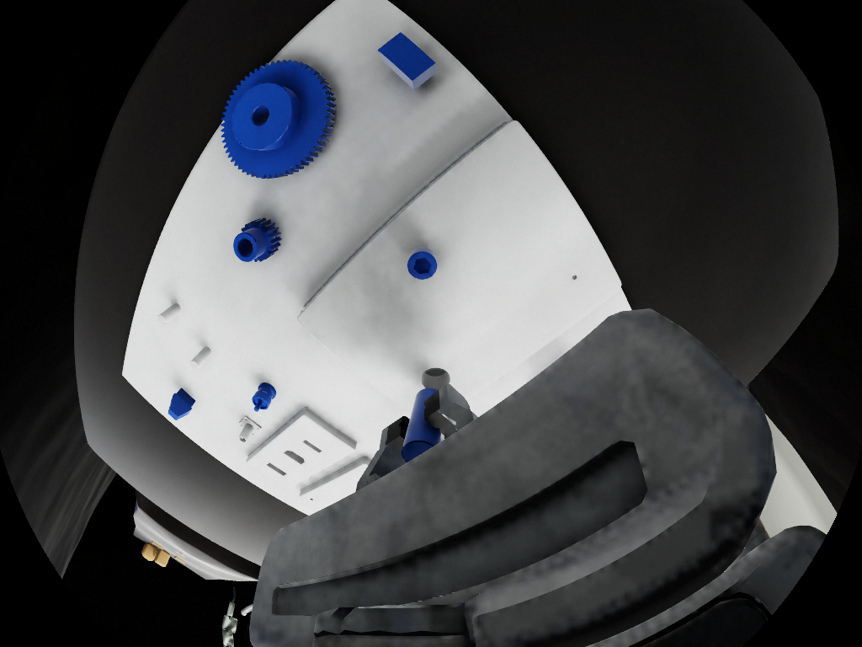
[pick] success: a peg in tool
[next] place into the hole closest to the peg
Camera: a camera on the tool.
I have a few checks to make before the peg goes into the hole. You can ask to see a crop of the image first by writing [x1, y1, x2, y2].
[340, 320, 490, 470]
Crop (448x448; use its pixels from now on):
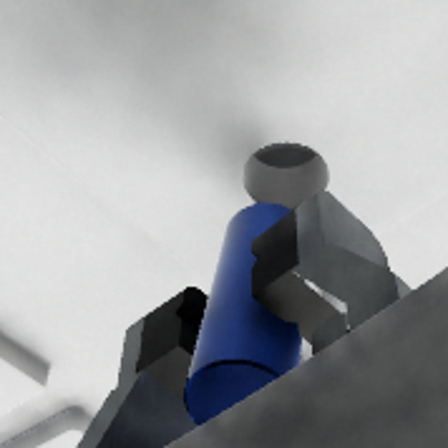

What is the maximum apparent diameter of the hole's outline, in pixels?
86

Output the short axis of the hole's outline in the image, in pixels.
67

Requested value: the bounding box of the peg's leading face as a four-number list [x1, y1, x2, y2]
[225, 201, 310, 275]

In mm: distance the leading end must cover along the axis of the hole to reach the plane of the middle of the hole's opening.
11 mm

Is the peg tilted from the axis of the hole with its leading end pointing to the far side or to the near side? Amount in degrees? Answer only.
13 degrees to the far side

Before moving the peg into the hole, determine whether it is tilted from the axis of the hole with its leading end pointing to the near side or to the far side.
far side

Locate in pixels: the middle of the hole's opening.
[285, 177]

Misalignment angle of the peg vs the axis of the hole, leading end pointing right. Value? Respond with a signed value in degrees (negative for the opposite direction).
5

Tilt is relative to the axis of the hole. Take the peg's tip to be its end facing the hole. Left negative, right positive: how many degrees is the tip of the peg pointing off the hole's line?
5°

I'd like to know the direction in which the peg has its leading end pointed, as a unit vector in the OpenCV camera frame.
[0.08, -0.27, 0.96]

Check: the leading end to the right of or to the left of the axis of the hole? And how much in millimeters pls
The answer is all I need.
4 mm left

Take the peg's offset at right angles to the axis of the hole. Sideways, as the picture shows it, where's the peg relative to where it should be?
Too far left

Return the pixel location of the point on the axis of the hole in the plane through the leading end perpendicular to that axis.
[286, 213]

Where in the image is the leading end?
[267, 239]

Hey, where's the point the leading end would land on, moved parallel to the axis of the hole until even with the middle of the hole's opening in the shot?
[267, 202]

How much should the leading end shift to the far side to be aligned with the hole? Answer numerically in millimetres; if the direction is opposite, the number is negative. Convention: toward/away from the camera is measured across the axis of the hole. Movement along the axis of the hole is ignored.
-6

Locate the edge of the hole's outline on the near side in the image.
[285, 142]
